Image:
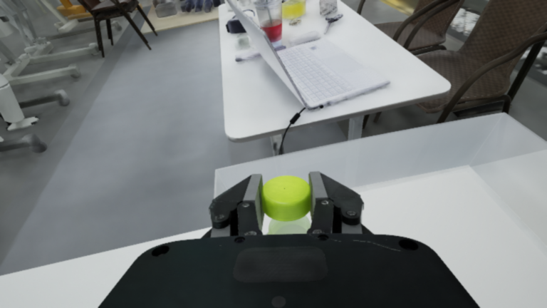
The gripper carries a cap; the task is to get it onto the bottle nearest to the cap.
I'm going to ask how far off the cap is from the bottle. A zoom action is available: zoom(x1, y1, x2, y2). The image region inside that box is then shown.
zoom(260, 160, 360, 260)
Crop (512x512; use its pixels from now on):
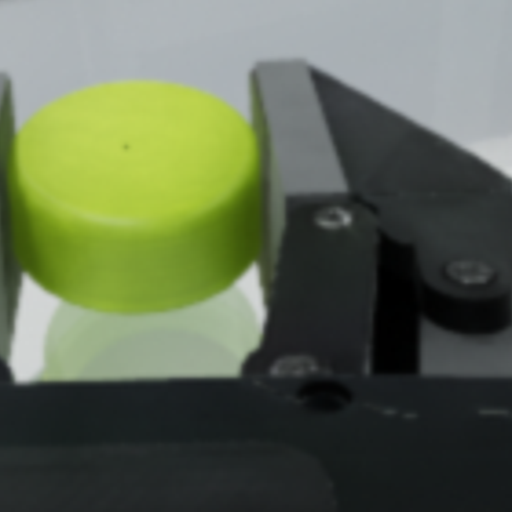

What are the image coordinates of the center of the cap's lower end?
(137, 228)

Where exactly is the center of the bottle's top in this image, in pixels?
(152, 344)

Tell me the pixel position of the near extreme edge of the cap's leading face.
(155, 313)

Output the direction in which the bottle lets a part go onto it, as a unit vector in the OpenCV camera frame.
[0.13, 0.72, 0.68]

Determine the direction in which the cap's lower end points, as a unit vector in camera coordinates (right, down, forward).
[0.07, 0.88, 0.47]

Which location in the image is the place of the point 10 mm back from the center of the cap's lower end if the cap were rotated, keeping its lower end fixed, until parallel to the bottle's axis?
(129, 176)

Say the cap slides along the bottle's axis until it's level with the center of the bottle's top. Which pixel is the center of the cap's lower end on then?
(143, 264)

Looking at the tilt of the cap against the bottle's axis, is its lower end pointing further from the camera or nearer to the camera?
nearer

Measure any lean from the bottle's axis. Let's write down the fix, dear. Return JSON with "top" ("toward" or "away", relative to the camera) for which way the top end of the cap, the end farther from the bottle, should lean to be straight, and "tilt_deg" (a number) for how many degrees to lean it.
{"top": "toward", "tilt_deg": 15}

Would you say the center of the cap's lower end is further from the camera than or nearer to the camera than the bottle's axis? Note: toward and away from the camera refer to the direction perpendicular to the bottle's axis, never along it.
further

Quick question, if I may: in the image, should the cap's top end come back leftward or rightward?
It should come back 5° leftward.

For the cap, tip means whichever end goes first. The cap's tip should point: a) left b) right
b
